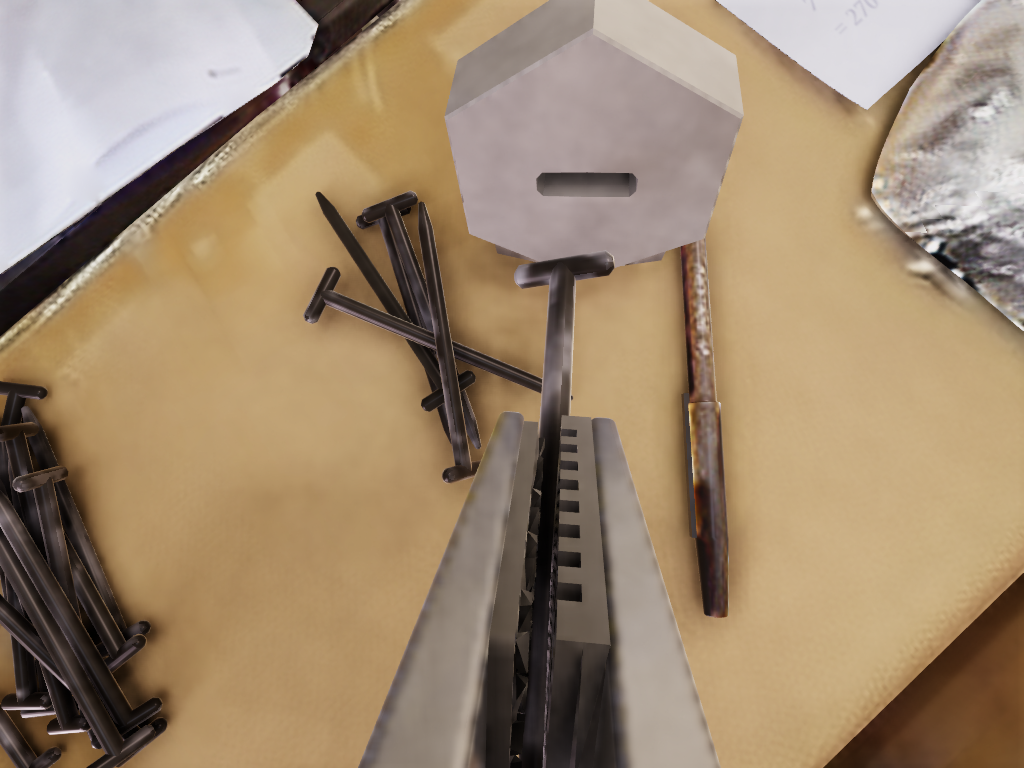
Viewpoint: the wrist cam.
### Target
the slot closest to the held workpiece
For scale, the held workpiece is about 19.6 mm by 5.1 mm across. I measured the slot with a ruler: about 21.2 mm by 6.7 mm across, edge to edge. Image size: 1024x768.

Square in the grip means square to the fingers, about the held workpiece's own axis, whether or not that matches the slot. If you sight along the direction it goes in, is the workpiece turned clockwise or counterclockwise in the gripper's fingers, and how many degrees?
Counterclockwise, 19 degrees

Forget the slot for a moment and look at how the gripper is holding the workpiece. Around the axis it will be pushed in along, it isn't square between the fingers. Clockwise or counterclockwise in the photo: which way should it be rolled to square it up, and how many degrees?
clockwise, 19 degrees

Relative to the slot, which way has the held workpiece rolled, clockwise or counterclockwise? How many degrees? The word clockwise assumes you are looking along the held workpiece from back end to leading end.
Counterclockwise, 16 degrees

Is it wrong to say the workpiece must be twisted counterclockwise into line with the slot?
Yes

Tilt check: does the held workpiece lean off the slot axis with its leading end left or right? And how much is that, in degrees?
Left, 1 degree

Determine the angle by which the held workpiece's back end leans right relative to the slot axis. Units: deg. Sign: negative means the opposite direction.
1

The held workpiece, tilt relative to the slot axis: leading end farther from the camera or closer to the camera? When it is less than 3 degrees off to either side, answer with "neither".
neither

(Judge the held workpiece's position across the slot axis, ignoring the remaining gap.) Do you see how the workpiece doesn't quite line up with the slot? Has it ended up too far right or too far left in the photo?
It's ended up too far left.

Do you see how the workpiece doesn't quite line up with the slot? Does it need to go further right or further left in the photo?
It needs to go further right.
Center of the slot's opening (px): (586, 184)
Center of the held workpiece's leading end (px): (563, 260)
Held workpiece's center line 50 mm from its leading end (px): (549, 513)
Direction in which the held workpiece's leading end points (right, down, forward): [0.09, -0.88, 0.46]
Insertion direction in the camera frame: [0.10, -0.88, 0.46]
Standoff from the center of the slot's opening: 20.8 mm
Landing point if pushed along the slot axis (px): (569, 184)
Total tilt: 1 degree
